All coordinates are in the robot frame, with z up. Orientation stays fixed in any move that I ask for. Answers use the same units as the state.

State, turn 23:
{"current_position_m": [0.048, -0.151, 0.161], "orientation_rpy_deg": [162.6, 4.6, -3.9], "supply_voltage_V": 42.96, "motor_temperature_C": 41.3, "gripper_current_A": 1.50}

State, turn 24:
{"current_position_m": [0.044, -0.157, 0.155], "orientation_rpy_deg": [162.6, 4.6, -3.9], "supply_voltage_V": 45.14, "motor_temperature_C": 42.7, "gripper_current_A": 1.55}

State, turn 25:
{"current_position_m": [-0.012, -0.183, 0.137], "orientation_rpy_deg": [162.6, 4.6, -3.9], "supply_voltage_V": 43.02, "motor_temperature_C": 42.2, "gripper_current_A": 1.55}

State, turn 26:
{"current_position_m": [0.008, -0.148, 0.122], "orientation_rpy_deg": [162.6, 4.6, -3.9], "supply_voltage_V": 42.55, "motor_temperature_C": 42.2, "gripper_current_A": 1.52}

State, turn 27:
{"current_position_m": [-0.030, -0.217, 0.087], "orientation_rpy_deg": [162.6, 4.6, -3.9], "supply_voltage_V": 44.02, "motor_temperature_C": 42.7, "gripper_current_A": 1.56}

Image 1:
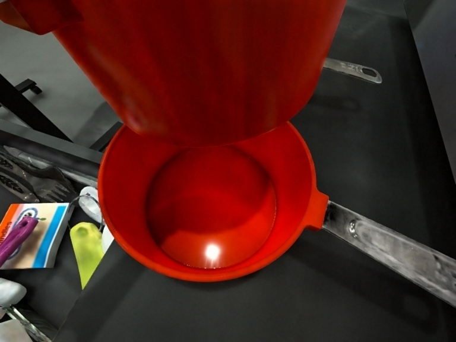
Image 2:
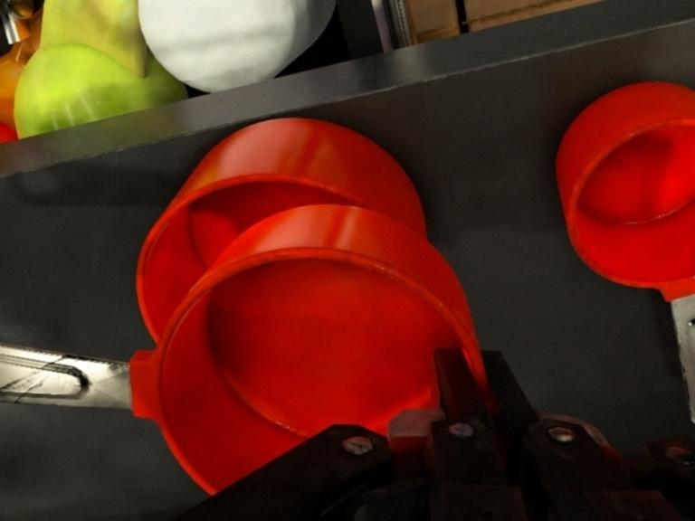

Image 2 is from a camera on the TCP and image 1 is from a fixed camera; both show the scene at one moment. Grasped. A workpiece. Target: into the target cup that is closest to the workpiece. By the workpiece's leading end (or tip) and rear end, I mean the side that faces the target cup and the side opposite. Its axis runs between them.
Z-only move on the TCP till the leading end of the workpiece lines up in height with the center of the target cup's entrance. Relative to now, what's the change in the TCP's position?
[0.000, 0.000, -0.023]

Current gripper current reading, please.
1.56 A

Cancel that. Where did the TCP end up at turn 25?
[-0.012, -0.183, 0.137]
